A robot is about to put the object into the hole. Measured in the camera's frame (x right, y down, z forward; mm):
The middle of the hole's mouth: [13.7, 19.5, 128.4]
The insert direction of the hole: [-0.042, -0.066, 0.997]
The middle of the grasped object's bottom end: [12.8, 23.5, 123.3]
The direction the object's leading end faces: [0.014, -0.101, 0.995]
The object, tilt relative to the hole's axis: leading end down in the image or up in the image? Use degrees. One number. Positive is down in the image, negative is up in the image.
-2

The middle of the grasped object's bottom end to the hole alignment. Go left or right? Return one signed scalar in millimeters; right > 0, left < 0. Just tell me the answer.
1

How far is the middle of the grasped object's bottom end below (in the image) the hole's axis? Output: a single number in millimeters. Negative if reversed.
4
